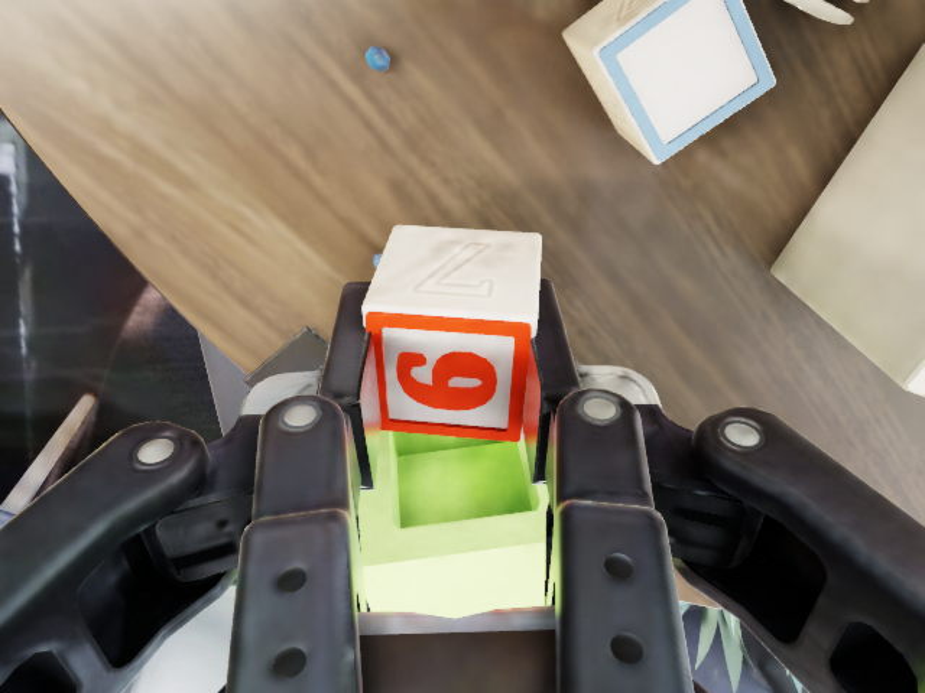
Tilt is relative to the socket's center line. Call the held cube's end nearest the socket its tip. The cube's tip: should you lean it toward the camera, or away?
away

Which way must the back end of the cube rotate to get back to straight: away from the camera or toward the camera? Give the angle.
Toward the camera, 4°

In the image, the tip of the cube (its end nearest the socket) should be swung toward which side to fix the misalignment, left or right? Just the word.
right

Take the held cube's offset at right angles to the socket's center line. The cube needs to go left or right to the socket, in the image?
Left

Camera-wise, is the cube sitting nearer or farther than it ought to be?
farther

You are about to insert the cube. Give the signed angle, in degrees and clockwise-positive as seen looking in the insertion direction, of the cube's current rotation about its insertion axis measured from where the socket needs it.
+13°

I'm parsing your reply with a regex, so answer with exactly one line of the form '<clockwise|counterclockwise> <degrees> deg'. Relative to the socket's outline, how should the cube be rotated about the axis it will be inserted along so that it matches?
counterclockwise 13 deg
